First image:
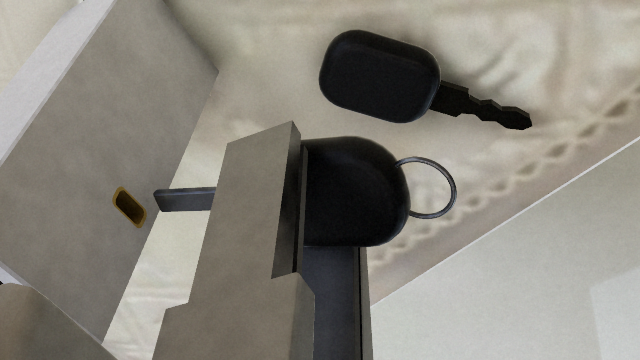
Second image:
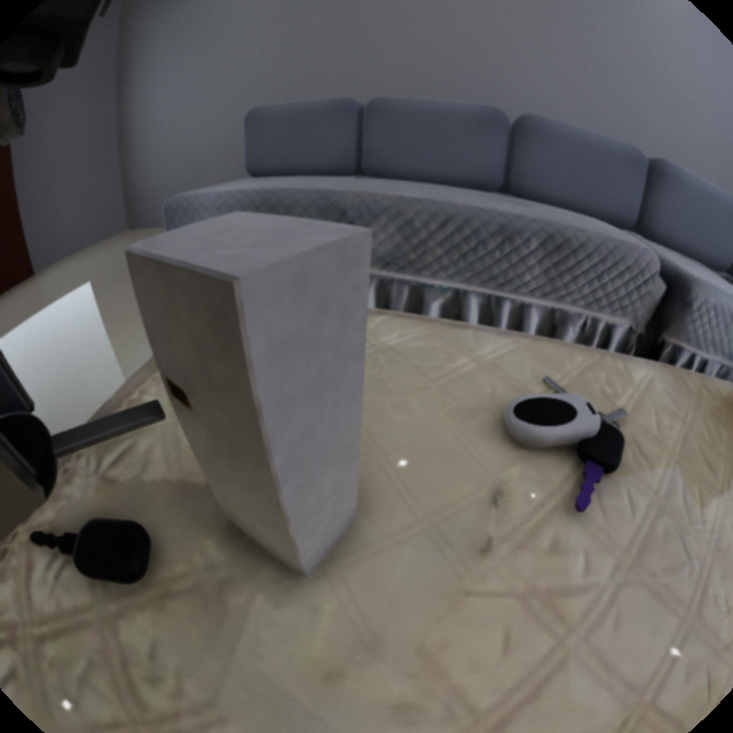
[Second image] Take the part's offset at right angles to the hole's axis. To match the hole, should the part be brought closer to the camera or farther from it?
Closer
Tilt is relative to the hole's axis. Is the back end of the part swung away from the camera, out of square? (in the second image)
Yes
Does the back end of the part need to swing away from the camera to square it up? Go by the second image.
No
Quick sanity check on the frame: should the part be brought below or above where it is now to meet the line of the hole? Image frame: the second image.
Above
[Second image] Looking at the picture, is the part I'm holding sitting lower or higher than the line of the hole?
lower
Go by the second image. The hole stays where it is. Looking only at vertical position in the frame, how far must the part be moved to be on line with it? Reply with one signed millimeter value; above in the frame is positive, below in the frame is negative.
+1 mm
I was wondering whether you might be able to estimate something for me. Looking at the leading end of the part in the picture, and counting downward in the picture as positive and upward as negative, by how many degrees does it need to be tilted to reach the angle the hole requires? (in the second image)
-15°
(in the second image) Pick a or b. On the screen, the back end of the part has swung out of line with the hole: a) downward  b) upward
b
